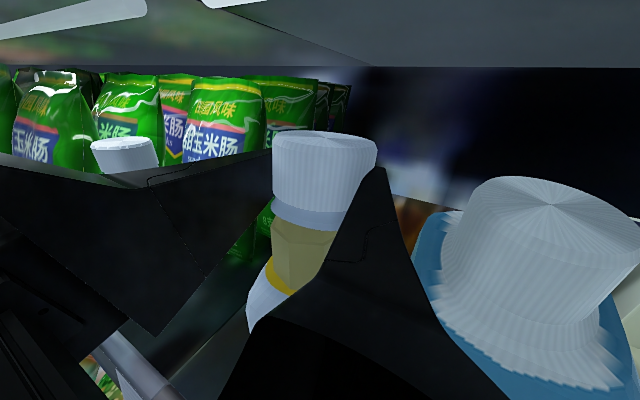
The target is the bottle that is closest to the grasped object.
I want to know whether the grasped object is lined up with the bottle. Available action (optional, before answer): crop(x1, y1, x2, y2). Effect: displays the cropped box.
crop(240, 80, 440, 280)
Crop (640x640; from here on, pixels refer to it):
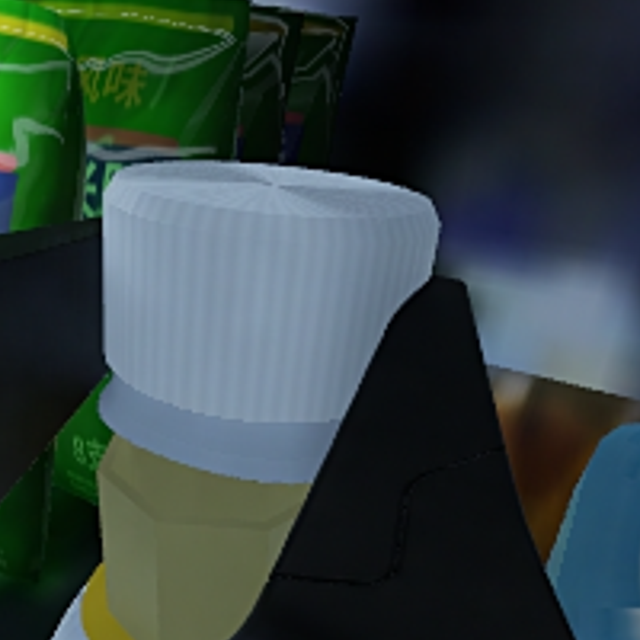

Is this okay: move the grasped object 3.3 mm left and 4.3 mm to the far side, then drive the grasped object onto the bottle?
No. That move goes the wrong way. Tilt the grasped object's tail end 3° left and 3° to the near side, pivoting on its bottom. Shift the grasped object 3.3 mm left and 4.3 mm to the near side. Then slide it straight on.
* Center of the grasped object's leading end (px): (253, 399)
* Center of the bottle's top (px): (225, 450)
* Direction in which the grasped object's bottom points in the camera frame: [-0.09, 0.91, 0.41]
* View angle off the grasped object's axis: 64°
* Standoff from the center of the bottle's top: 5.0 mm
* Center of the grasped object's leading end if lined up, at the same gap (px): (226, 416)
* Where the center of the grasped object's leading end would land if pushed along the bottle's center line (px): (252, 433)
